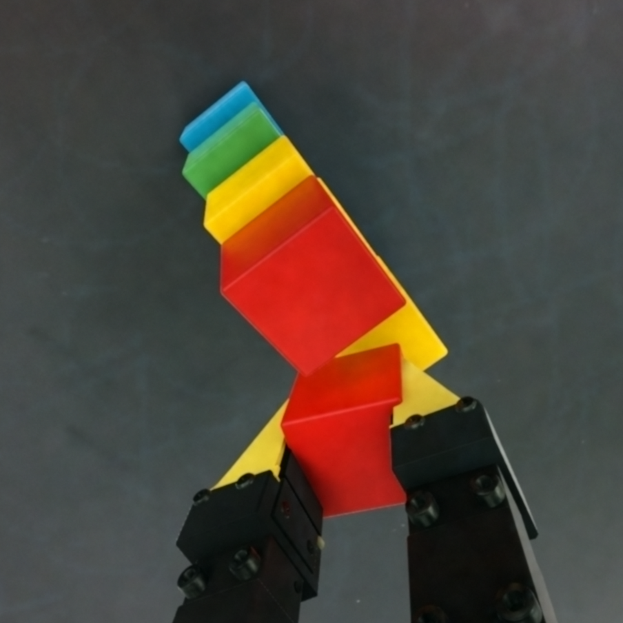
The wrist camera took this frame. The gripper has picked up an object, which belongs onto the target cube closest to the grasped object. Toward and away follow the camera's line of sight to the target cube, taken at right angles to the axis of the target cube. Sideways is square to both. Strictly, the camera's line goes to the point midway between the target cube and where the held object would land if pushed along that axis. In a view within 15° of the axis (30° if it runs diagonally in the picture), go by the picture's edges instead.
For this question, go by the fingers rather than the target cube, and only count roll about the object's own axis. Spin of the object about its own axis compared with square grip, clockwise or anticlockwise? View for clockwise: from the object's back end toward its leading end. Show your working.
Across its leading end, its midline runs from [315, 407] to [412, 385]
Square in the fingers, that would run from [318, 413] to [410, 379]
So it's rolled about 8° clockwise
Final answer: clockwise
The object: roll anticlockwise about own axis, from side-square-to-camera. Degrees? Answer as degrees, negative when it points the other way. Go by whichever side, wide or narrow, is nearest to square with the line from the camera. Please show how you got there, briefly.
Across its leading end, its midline runs from [315, 407] to [412, 385]
Square to the camera, that would run from [313, 391] to [414, 402]
So it's rolled about 22° anticlockwise
Final answer: 22
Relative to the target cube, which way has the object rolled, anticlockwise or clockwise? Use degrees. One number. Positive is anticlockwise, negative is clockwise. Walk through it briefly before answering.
Across its leading end, its midline runs from [315, 407] to [412, 385]
Matched to the target cube, that would run from [322, 419] to [406, 372]
So it's rolled about 17° clockwise
Final answer: -17
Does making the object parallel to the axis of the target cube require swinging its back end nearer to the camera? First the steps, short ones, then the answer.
Leading end at [363, 396]
20 mm back along its center line: [359, 438]
If it were straight, that would be at [382, 443]
The difference has a component of 11.6 px nearer to the camera
At about 2.84 px/mm, that's 11.6 / 2.84 = 4.1 mm
Its back end leans asin(4.1 / 20) = 12° that way, so its leading end points further from the camera
Final answer: no
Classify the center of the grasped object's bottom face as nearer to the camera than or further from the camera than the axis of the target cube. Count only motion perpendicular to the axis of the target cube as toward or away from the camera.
further
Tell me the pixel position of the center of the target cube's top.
[388, 351]
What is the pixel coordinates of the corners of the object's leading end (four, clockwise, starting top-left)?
[299, 364], [399, 340], [425, 427], [331, 447]
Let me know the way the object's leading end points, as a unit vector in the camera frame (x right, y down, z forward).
[0.08, -0.36, 0.93]
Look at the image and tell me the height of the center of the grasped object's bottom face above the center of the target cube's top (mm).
10.9 mm
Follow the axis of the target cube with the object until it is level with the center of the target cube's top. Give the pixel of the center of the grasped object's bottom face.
[355, 375]
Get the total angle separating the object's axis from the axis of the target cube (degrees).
18 deg
